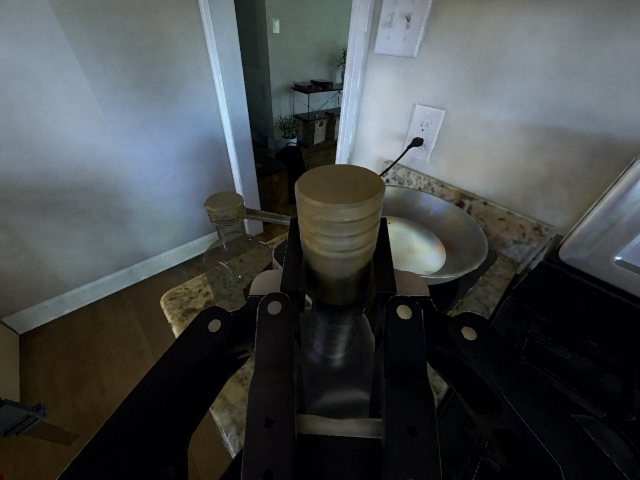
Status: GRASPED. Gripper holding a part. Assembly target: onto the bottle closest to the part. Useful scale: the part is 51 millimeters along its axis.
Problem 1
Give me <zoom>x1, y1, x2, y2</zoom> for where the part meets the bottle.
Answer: <zoom>230, 170, 420, 360</zoom>
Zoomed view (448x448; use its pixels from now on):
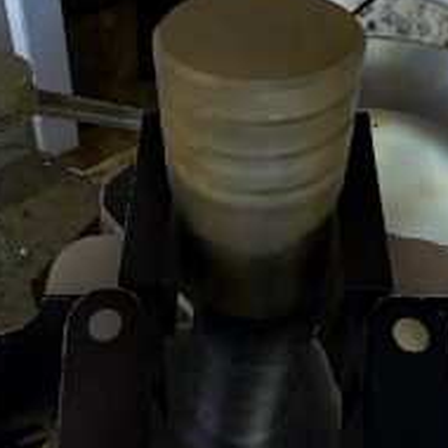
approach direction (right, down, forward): [-0.06, 0.75, 0.66]
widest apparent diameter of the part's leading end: 147 px
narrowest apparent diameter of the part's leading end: 114 px
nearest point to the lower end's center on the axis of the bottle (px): (266, 248)
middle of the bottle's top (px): (262, 270)

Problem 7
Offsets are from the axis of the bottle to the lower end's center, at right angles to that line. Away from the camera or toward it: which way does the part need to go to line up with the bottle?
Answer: away

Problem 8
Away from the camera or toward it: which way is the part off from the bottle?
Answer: toward
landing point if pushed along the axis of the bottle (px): (249, 278)
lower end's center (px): (252, 256)

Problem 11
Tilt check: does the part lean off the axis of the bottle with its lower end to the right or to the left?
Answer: right

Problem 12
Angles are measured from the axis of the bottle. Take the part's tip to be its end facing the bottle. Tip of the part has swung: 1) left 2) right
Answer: 2
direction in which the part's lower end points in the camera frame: [0.03, 0.76, 0.65]
